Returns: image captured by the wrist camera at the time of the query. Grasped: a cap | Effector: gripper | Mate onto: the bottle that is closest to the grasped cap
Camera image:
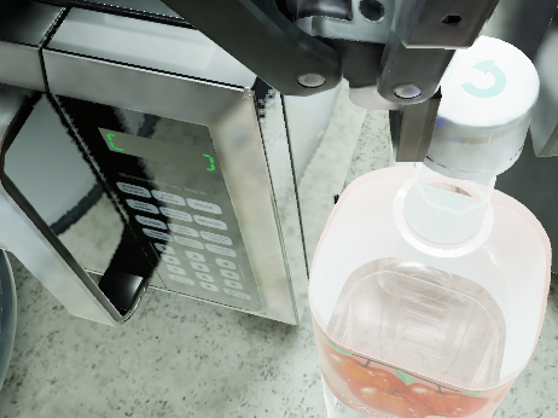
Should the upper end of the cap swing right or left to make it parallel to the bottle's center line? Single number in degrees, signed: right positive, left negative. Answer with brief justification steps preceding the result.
Bottom at (464, 132)
20 mm back along its center line: (474, 85)
If it were straight, that would be at (476, 84)
The difference has a component of 1.4 px left
At about 4.19 px/mm, that's 1.4 / 4.19 = 0.3 mm
Its upper end leans asin(0.3 / 20) = 1° that way, so its bottom points right
Answer: 1

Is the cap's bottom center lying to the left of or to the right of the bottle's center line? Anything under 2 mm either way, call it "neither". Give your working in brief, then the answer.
Bottom at (464, 132), bottle at (454, 178)
Gap along the axis ≈ 25.5 mm
Pushed straight on, it lands at (452, 182)
Its miss has a component of 1.1 px left
Scale that way ≈ 3.39 px/mm
Offset = 1.1 / 3.39 = 0.3 mm
Answer: neither

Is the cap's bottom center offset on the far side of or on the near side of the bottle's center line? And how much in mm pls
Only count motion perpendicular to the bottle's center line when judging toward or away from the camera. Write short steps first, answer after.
Bottom at (464, 132), bottle at (454, 178)
Gap along the axis ≈ 25.5 mm
Pushed straight on, it lands at (452, 182)
Its miss has a component of 4.6 px to the near side
Scale that way ≈ 2.81 px/mm
Offset = 4.6 / 2.81 = 1.6 mm
Answer: Near side, 1.6 mm

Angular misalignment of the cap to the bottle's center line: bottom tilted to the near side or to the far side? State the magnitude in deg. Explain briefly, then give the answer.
If it were straight, the cap would be seen about 37° from end-on
It's seen about 36° from end-on
Its upper end leans 37 - 36 = 1° to the near side, so its bottom points to the far side
Answer: Far side, 1 degree
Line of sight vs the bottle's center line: 33 degrees
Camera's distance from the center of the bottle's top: 20.0 cm
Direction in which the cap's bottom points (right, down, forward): [0.04, 0.58, 0.82]
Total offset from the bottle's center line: 1.7 mm
